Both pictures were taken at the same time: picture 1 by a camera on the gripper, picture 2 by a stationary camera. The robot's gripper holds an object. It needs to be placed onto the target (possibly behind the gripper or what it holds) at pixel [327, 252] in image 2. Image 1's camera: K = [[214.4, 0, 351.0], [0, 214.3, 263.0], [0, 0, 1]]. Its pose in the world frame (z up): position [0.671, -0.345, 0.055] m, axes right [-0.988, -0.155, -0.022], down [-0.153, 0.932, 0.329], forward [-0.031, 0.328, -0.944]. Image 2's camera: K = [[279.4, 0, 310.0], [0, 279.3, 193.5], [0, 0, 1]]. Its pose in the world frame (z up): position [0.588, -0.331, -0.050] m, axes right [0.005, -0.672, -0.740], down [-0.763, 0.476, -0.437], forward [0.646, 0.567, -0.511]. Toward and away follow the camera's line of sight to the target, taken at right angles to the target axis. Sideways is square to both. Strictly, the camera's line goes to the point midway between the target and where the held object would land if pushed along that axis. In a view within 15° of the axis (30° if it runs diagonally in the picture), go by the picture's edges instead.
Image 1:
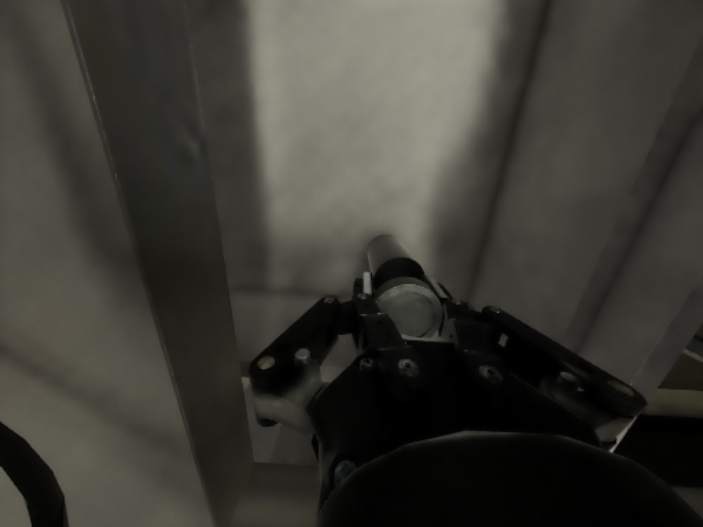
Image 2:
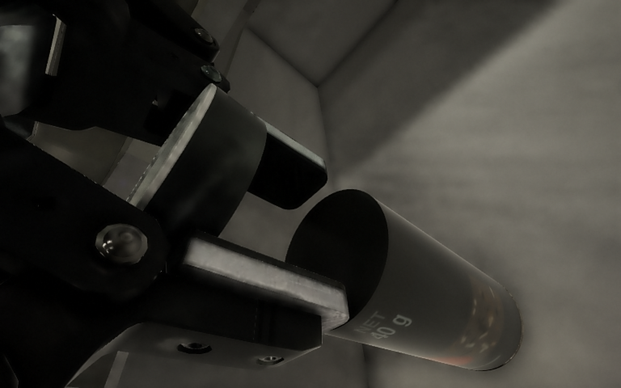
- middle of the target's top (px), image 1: [399, 281]
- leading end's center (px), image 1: [402, 306]
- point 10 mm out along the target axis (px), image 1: [401, 287]
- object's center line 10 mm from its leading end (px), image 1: [405, 314]
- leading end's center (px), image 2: [211, 192]
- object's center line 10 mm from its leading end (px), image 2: [169, 169]
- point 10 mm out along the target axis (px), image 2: [300, 240]
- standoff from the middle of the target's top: 35.0 mm
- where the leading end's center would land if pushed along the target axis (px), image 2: [320, 245]
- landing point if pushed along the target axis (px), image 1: [393, 283]
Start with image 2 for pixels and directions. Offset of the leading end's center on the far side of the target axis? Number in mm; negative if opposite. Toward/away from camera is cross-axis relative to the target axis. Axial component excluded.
4.2
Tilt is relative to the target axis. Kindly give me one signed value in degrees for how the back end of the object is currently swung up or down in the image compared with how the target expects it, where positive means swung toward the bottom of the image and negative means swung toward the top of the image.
-3°
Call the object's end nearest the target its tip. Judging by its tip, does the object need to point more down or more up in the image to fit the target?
up
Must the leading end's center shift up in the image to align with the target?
no
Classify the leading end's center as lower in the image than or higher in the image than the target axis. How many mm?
higher, 1.2 mm
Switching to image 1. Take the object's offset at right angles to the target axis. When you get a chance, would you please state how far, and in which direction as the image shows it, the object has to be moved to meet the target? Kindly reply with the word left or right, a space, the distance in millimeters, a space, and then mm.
right 4.4 mm
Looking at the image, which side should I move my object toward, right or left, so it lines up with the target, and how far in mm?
Right, 4.4 mm
